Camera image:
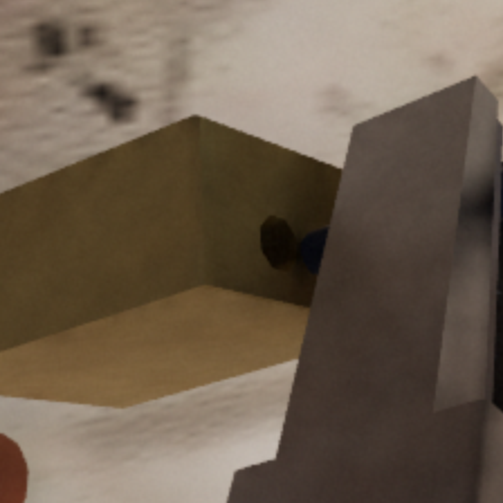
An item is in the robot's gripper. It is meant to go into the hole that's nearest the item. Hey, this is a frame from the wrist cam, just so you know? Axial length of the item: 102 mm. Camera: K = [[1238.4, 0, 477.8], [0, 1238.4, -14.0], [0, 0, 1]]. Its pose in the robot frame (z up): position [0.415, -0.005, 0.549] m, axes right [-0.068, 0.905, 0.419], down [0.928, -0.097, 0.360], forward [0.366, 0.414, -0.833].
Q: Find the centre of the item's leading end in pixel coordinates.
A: (315,254)
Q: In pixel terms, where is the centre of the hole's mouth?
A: (278,243)
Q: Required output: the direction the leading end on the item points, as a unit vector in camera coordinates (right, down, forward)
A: [-0.84, 0.34, 0.42]
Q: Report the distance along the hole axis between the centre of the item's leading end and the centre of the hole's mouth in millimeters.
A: 0.7 mm
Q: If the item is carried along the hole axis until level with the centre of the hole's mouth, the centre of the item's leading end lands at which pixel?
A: (310,255)
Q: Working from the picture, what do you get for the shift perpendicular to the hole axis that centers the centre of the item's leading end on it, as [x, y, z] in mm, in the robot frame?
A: [-3.4, -4.0, 1.3]
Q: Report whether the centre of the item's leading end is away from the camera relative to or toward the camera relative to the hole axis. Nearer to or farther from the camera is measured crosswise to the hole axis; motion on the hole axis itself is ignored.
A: Away
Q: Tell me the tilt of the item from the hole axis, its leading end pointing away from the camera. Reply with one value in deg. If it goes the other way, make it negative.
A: 0
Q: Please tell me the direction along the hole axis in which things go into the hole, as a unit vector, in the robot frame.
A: [0.53, -0.63, -0.57]
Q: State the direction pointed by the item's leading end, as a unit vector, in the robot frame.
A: [0.53, -0.62, -0.58]
